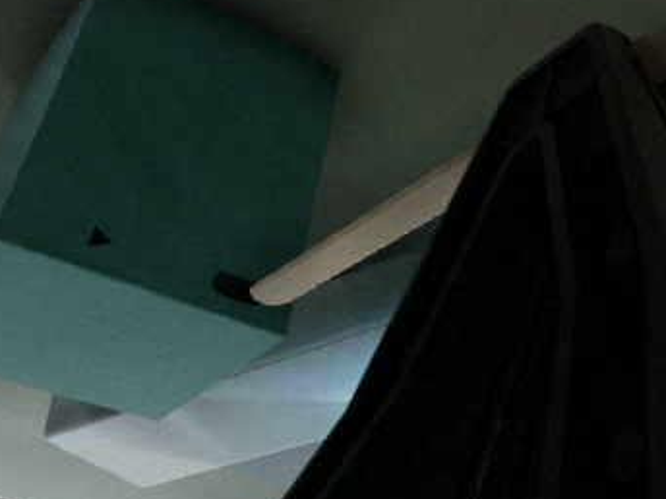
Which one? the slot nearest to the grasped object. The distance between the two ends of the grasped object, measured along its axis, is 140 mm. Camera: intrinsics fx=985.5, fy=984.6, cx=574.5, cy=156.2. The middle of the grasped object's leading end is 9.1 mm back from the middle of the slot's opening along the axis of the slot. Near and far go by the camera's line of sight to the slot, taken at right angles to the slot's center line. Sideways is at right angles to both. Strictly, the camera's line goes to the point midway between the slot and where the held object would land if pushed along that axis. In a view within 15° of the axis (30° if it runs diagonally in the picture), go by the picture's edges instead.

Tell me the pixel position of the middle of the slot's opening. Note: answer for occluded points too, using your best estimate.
[238, 288]
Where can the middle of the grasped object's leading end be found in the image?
[261, 299]
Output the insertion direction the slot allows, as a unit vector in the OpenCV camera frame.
[-0.67, 0.43, 0.61]
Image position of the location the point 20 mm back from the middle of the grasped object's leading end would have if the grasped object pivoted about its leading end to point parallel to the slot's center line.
[334, 247]
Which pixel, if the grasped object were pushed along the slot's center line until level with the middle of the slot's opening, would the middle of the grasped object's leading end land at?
[232, 320]
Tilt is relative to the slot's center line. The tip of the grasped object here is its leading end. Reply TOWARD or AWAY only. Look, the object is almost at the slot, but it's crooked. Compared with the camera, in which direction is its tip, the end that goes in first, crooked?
AWAY
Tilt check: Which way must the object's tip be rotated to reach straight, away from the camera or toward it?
The tip must be rotated 4° toward the camera.
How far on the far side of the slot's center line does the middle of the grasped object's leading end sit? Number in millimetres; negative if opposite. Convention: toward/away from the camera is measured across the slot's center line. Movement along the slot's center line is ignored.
-4
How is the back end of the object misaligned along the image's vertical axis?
Tilted down
